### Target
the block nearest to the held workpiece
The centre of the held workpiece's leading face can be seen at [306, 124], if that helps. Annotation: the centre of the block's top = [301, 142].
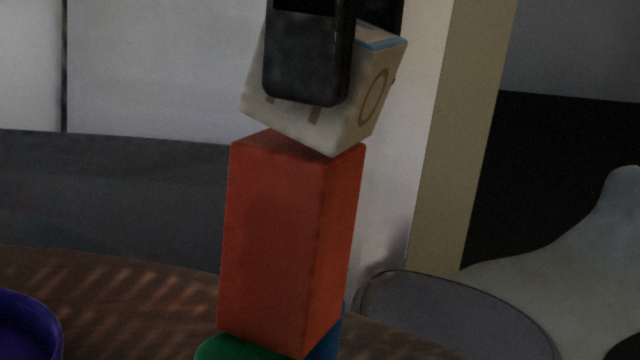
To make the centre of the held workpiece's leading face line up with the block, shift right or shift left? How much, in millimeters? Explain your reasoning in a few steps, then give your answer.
Lower end at [306, 124], block at [301, 142]
Gap along the axis ≈ 4.8 mm
Pushed straight on, it lands at [304, 140]
Its miss has a component of 3.1 px right
Scale that way ≈ 3.53 px/mm
Offset = 3.1 / 3.53 = 0.9 mm
Final answer: Left, 0.9 mm
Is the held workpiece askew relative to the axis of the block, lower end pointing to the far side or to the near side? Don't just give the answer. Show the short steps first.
Lower end at [306, 124]
10 mm back along its center line: [317, 92]
If it were straight, that would be at [310, 90]
The difference has a component of 0.7 px to the near side
At about 0.72 px/mm, that's 0.7 / 0.72 = 1.0 mm
Its tail end leans asin(1.0 / 10) = 6° that way, so its lower end points to the far side
Final answer: Far side
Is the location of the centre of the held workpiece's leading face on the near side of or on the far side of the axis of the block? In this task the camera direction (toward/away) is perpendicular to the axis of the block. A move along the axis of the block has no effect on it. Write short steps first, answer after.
Lower end at [306, 124], block at [301, 142]
Gap along the axis ≈ 4.8 mm
Pushed straight on, it lands at [304, 140]
Its miss has a component of 1.5 px to the far side
Scale that way ≈ 0.96 px/mm
Offset = 1.5 / 0.96 = 1.6 mm
Final answer: Far side
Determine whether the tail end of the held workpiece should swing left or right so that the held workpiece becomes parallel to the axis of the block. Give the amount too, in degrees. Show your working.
Lower end at [306, 124]
10 mm back along its center line: [317, 92]
If it were straight, that would be at [310, 90]
The difference has a component of 7.6 px right
At about 3.61 px/mm, that's 7.6 / 3.61 = 2.1 mm
Its tail end leans asin(2.1 / 10) = 12° that way, so its lower end points left
Final answer: Left, 12°
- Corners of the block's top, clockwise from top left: [228, 140], [279, 122], [368, 143], [327, 166]
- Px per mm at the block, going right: 3.5
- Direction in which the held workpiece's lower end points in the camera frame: [-0.32, 0.86, 0.40]
